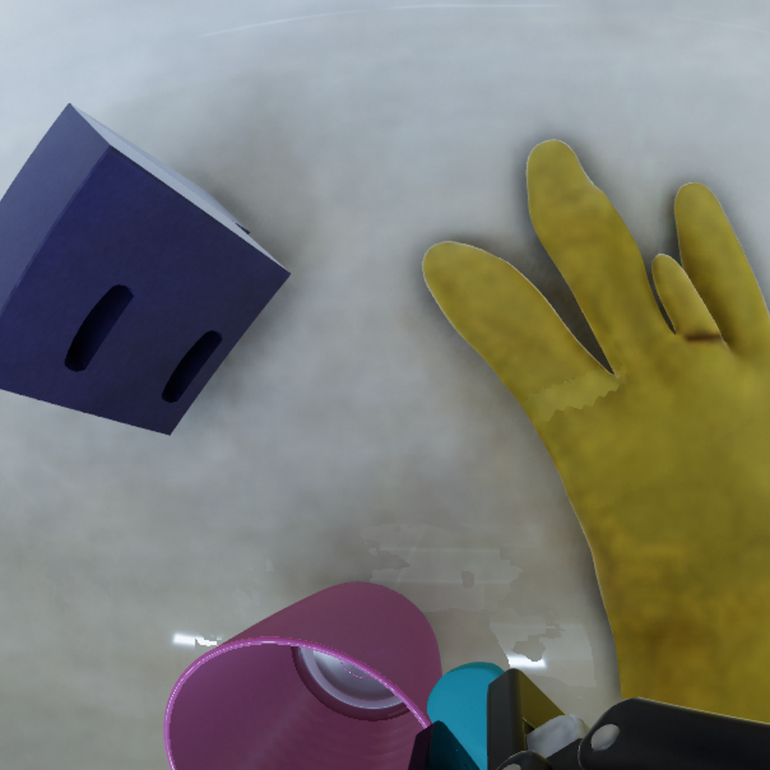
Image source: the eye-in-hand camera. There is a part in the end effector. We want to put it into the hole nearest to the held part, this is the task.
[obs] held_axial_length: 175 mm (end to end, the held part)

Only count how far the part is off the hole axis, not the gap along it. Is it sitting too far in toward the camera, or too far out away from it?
Too far out away from it
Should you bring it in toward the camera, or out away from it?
In toward the camera
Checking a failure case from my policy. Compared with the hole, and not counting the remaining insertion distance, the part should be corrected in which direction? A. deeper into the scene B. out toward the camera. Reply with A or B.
B
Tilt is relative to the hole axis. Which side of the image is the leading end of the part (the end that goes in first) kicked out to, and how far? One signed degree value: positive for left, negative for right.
-7°
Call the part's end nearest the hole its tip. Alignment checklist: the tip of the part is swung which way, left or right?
right
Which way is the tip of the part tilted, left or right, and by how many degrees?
Right, 7 degrees
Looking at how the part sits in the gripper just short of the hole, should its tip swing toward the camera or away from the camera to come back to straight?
Its tip should swing 6° away from the camera.
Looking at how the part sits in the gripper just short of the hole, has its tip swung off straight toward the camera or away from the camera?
Its tip has swung 6° toward the camera.
